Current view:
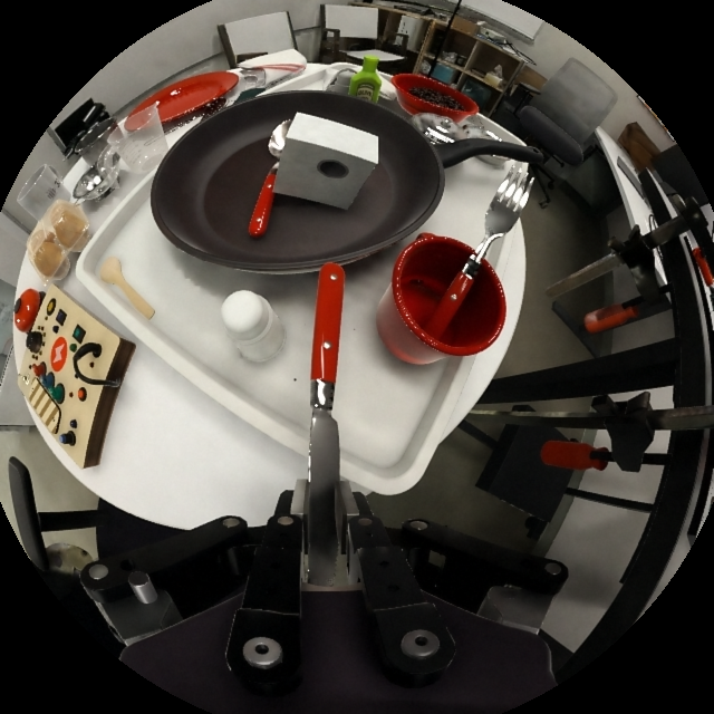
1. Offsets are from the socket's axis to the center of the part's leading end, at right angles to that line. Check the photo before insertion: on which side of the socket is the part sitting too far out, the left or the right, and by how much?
The right, 10 mm
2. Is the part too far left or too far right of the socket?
right
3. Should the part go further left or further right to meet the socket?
left
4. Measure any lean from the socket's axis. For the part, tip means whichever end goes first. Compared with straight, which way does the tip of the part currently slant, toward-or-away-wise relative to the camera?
Away from the camera
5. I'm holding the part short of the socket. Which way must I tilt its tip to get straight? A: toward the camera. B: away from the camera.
A
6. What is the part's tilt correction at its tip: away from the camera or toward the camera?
The tip needs 15° toward the camera.
